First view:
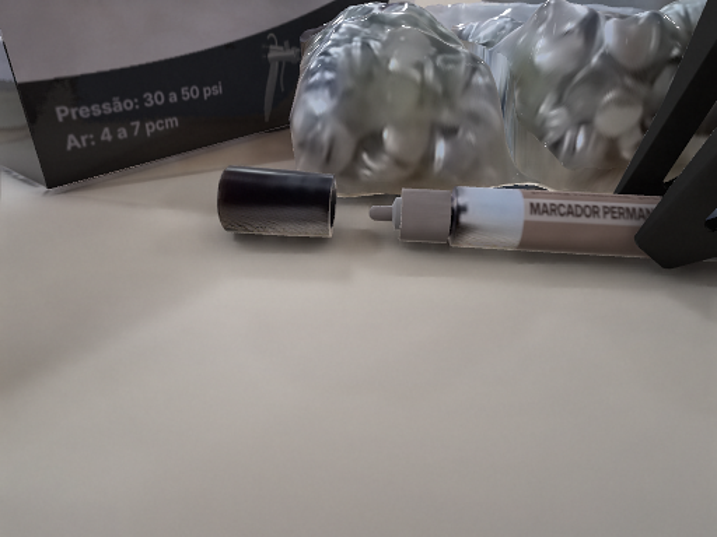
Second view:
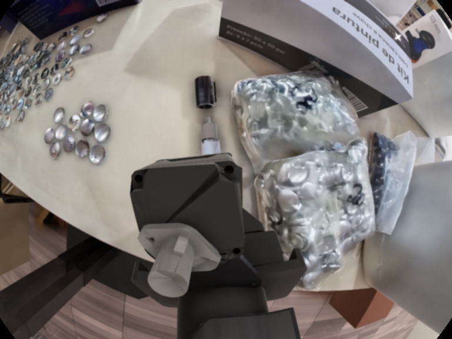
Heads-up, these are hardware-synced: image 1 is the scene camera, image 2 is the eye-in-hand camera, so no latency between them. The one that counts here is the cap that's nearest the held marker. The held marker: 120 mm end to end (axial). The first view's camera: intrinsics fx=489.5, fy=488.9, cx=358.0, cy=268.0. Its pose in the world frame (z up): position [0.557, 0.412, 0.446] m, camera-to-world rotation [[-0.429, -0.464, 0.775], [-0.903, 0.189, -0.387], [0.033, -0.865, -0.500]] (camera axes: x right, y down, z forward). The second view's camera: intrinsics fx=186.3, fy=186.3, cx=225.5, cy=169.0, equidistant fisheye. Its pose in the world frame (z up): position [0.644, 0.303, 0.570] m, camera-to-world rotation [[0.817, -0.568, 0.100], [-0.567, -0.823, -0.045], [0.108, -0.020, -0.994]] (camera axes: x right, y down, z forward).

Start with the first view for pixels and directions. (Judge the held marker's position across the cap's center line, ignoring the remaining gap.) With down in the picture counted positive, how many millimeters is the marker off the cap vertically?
1.0 mm
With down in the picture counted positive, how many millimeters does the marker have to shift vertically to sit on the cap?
-1.0 mm
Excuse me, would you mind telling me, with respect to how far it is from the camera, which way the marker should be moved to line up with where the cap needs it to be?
Nearer the camera
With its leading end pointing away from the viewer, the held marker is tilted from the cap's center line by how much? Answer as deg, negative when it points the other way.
-1
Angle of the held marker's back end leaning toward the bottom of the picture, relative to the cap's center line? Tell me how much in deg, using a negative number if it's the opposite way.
-1
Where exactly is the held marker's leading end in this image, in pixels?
(368, 212)
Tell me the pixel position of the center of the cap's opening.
(332, 206)
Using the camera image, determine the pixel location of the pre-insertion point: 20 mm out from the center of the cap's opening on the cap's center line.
(400, 211)
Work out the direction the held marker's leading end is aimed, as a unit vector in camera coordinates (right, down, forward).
[-1.00, -0.06, 0.04]
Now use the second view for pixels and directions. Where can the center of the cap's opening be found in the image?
(205, 106)
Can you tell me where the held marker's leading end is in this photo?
(207, 116)
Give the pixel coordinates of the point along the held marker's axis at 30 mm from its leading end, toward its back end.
(210, 145)
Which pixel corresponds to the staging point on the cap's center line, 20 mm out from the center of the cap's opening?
(206, 125)
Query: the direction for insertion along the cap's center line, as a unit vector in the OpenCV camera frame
[-0.08, -1.00, 0.00]
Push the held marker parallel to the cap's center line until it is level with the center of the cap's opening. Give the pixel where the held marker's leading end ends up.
(207, 107)
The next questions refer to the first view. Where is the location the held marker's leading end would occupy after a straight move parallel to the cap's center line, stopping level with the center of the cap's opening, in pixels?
(333, 210)
